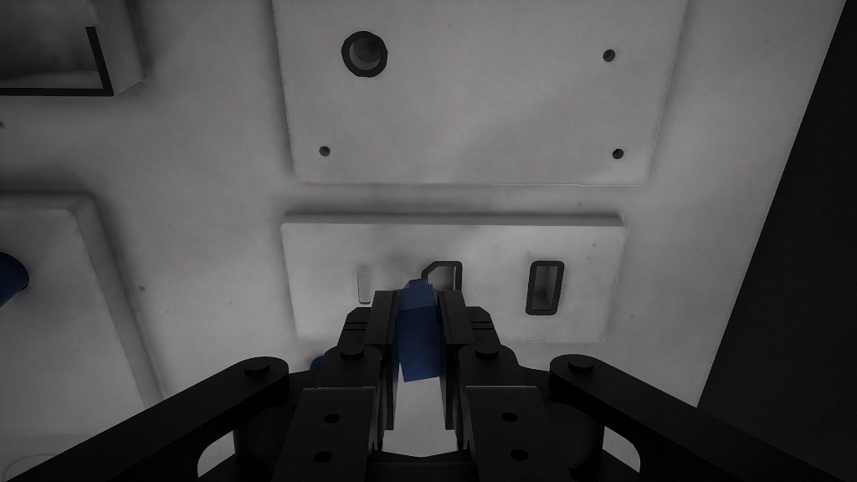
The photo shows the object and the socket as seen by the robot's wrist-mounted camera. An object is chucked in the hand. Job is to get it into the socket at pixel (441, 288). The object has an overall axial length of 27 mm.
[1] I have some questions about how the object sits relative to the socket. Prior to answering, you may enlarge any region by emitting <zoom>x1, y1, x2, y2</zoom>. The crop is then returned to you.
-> <zoom>270, 150, 550, 430</zoom>
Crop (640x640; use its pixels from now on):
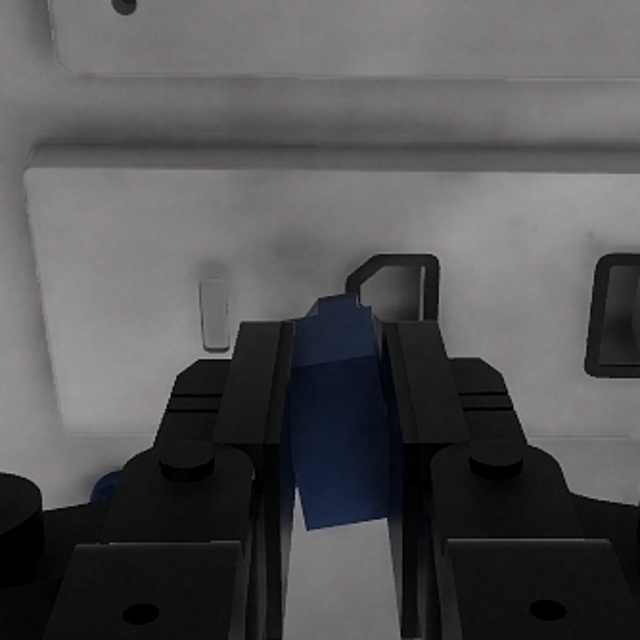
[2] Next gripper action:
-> Tilt the object's rear end 15° to the far side, pivoting on its leading end. Shift the object 7.6 mm right and 8.7 mm to the far side. Then push it straight in.
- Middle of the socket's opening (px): (391, 315)
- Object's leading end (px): (339, 355)
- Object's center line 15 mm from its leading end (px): (339, 401)
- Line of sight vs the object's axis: 23°
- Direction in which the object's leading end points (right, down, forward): [-0.02, -0.28, 0.96]
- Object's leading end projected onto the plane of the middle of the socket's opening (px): (342, 269)
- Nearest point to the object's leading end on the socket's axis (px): (393, 405)
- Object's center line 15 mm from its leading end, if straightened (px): (336, 427)
